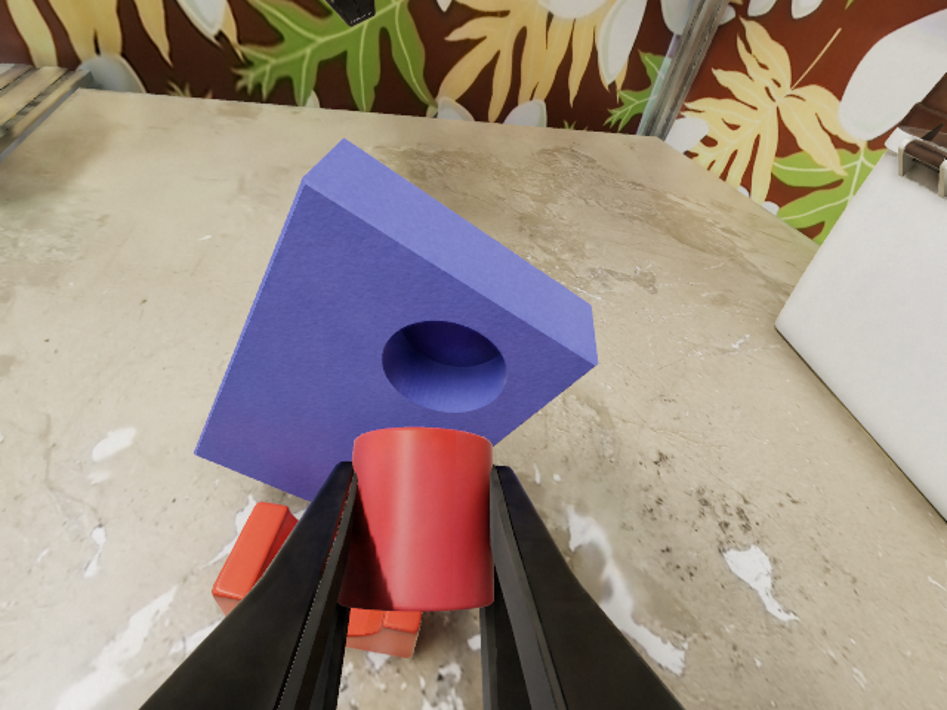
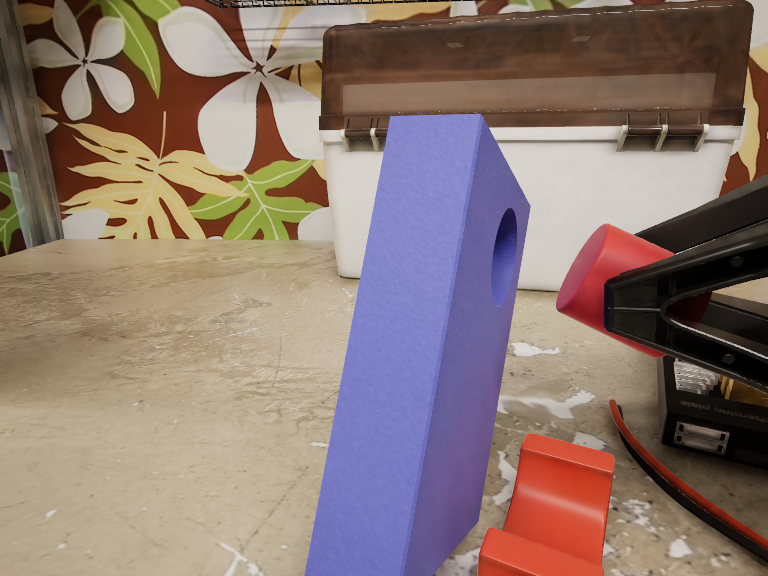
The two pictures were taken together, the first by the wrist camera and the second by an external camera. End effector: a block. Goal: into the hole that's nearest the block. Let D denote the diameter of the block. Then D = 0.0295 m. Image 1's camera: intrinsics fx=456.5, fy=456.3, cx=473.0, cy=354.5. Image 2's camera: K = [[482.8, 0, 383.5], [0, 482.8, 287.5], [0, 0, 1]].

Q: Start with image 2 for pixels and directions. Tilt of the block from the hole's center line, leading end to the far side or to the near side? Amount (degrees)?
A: 16° to the near side
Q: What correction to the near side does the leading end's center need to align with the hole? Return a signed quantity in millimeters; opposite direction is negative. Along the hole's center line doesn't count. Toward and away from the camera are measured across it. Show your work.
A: Image 2: leading end at (579, 267), hole at (505, 257)
Image 1: leading end at (424, 443), hole at (444, 370)
Let g be the gap along the axis, d the offset away from image 2's camera, and s the offset downward in image 2
s ≈ 0.3 mm
In image 2 it looks 21.8 mm out along the axis: 0.98 g + 0.22 d = 21.8
In image 1 it looks -0.4 mm across the axis (right is positive): 0.98 d - 0.2 s = -0.4
Solving: g = 22.3 mm, d = -0.3 mm
=> -0.3
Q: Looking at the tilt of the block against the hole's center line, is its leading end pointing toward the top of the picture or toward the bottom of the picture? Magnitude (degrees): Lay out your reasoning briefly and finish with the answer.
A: Leading end at (579, 267)
30 mm back along its center line: (677, 313)
If it were straight, that would be at (698, 279)
The difference has a component of 36.7 px toward the bottom of the picture
At about 3.58 px/mm, that's 36.7 / 3.58 = 10.3 mm
Its back end leans asin(10.3 / 30) = 20° that way, so its leading end points toward the top of the picture
=> 20° up
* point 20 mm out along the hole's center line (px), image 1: (428, 433)
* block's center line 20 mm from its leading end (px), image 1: (419, 543)
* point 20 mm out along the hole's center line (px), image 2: (571, 264)
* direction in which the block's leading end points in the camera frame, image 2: [-0.88, -0.45, 0.14]
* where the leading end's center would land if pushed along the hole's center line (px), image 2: (504, 258)
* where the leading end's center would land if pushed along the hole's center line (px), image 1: (442, 371)
